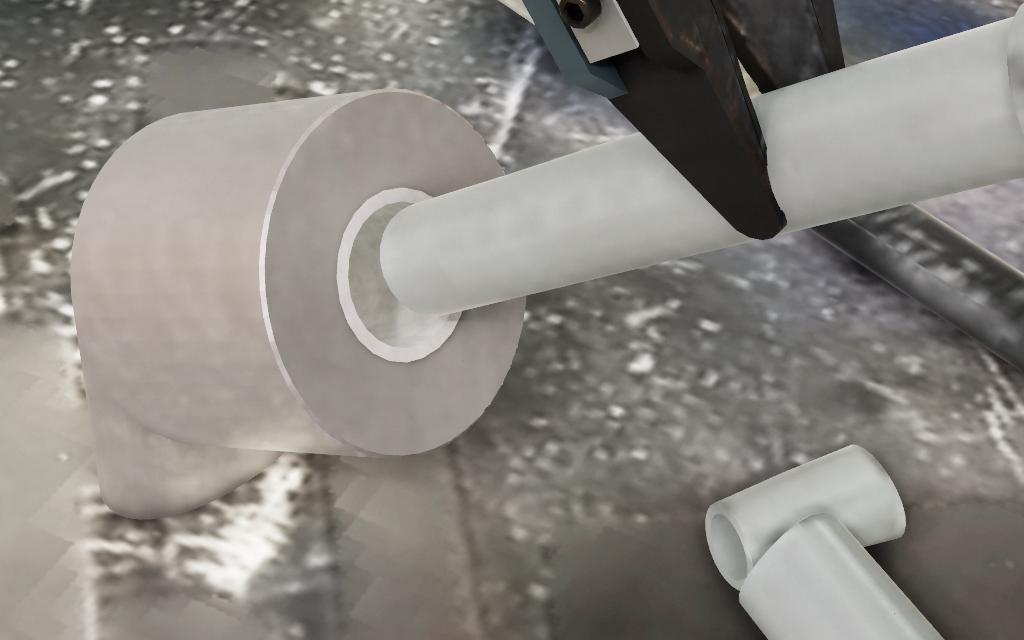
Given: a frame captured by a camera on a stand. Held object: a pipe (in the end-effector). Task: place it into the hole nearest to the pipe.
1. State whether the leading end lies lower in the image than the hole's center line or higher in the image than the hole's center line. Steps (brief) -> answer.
Leading end at (427, 259), hole at (405, 273)
Gap along the axis ≈ 3.9 mm
Pushed straight in, it lands at (412, 260)
Its miss has a component of 13.6 px up in the image
Scale that way ≈ 5.63 px/mm
Offset = 13.6 / 5.63 = 2.4 mm
Answer: higher
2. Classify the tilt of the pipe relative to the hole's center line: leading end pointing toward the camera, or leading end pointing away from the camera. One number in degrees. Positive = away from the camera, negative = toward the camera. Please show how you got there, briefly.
Leading end at (427, 259)
50 mm back along its center line: (626, 204)
If it were straight, that would be at (649, 252)
The difference has a component of 17.2 px toward the camera
At about 3.99 px/mm, that's 17.2 / 3.99 = 4.3 mm
Its rear end leans asin(4.3 / 50) = 5° that way, so its leading end points away from the camera
Answer: 5
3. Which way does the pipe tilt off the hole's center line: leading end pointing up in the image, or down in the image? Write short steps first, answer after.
Leading end at (427, 259)
50 mm back along its center line: (626, 204)
If it were straight, that would be at (649, 252)
The difference has a component of 48.4 px up in the image
At about 6.33 px/mm, that's 48.4 / 6.33 = 7.6 mm
Its rear end leans asin(7.6 / 50) = 9° that way, so its leading end points down in the image
Answer: down
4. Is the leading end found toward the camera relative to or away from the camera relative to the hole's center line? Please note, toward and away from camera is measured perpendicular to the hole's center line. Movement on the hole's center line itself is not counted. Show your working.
Leading end at (427, 259), hole at (405, 273)
Gap along the axis ≈ 3.9 mm
Pushed straight in, it lands at (412, 260)
Its miss has a component of 7.6 px away from the camera
Scale that way ≈ 4.05 px/mm
Offset = 7.6 / 4.05 = 1.9 mm
Answer: away
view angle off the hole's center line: 44°
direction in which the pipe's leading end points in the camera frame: [-0.66, 0.15, 0.74]
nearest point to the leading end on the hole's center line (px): (420, 273)
